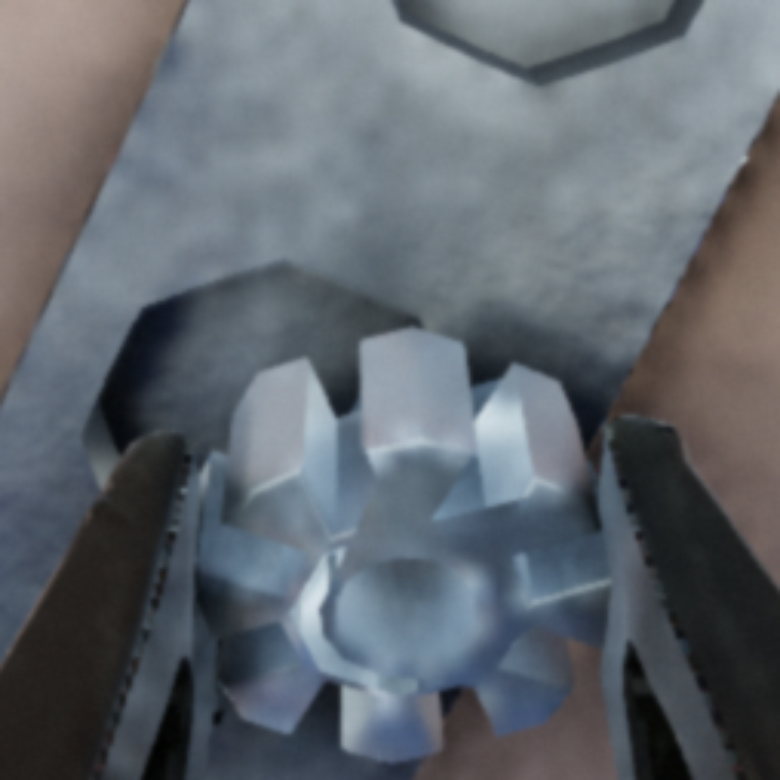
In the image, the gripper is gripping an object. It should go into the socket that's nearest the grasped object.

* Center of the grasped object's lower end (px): (399, 487)
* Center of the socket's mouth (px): (275, 443)
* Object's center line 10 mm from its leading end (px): (404, 591)
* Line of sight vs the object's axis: 45.2°
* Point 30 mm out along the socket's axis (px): (249, 683)
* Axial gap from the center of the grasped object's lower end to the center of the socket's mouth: 0.0094 m
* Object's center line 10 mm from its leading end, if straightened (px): (404, 562)
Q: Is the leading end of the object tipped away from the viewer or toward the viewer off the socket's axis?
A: Toward
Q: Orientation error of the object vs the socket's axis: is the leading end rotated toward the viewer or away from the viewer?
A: Toward
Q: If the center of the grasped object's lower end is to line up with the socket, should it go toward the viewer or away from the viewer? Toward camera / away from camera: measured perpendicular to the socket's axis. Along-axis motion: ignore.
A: Away
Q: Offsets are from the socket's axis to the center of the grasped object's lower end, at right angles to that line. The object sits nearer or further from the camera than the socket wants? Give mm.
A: Nearer, 1.5 mm.
